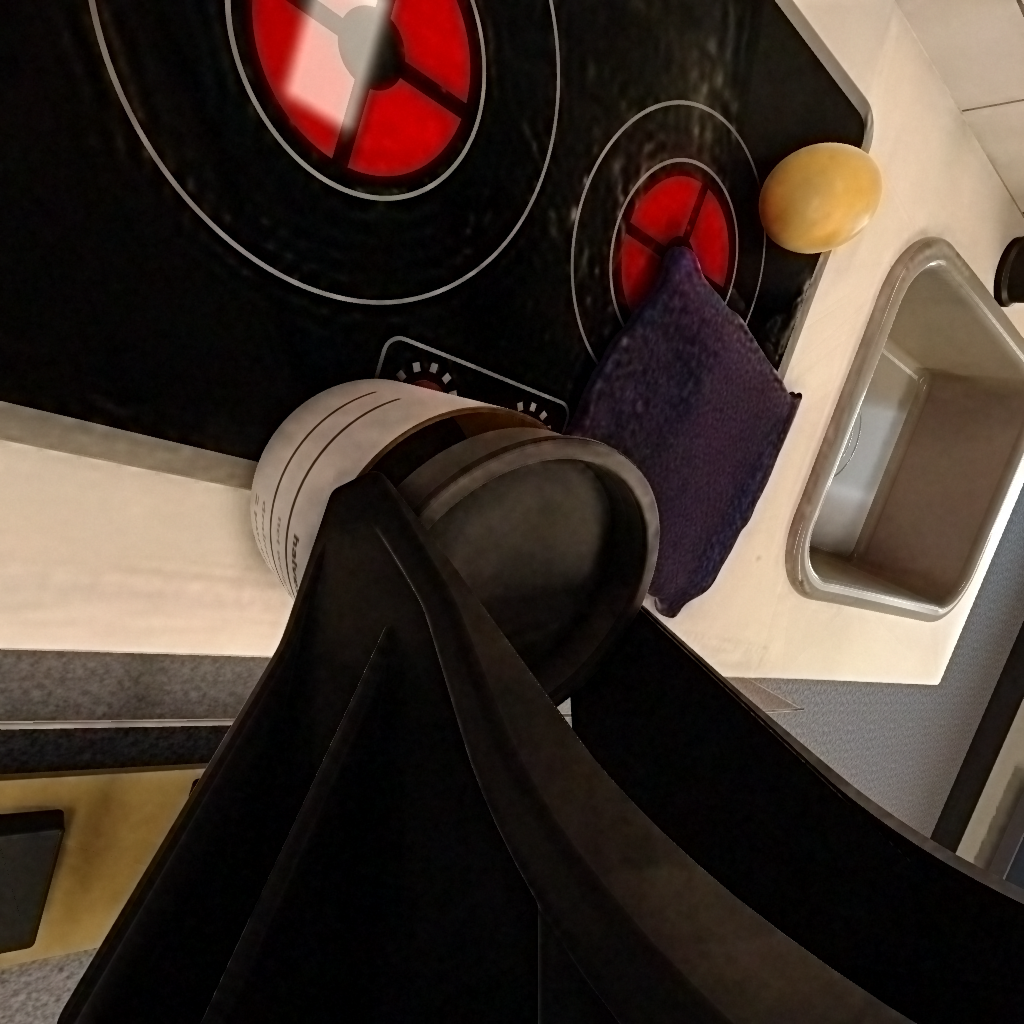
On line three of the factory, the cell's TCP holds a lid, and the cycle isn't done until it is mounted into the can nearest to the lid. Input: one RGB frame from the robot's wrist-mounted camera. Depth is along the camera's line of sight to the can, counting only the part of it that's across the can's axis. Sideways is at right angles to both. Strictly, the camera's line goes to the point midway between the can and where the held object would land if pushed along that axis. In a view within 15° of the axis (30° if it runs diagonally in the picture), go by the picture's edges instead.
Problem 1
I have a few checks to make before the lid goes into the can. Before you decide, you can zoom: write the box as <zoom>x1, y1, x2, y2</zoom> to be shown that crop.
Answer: <zoom>160, 200, 720, 760</zoom>
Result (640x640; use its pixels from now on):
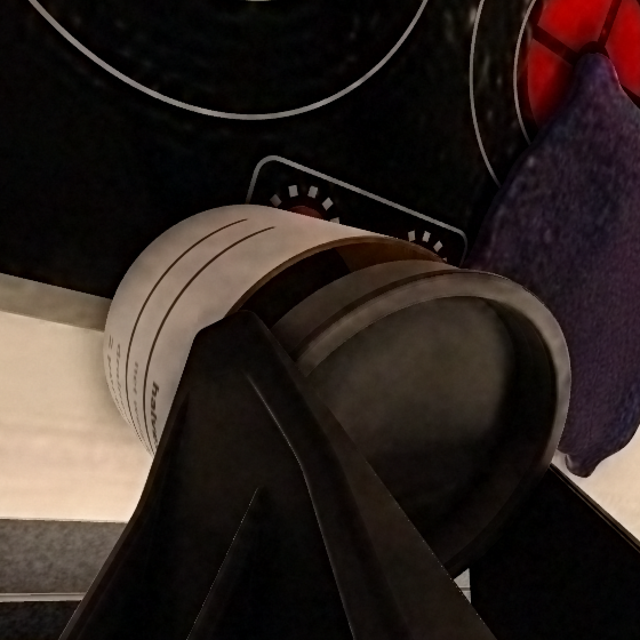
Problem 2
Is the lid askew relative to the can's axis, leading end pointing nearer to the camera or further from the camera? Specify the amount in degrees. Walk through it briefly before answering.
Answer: Leading end at [377, 425]
10 mm back along its center line: [409, 456]
If it were straight, that would be at [411, 447]
The difference has a component of 3.9 px further from the camera
At about 4.49 px/mm, that's 3.9 / 4.49 = 0.9 mm
Its back end leans asin(0.9 / 10) = 5° that way, so its leading end points nearer to the camera
Final answer: nearer, 5°
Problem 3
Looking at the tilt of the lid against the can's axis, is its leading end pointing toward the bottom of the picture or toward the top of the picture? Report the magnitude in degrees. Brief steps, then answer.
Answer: Leading end at [377, 425]
10 mm back along its center line: [409, 456]
If it were straight, that would be at [411, 447]
The difference has a component of 9.2 px toward the bottom of the picture
At about 6.19 px/mm, that's 9.2 / 6.19 = 1.5 mm
Its back end leans asin(1.5 / 10) = 9° that way, so its leading end points toward the top of the picture
Final answer: up, 9°
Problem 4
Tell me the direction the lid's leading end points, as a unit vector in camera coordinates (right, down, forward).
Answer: [-0.53, -0.44, 0.72]
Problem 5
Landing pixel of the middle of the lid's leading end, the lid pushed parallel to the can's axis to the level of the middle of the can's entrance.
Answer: [358, 413]
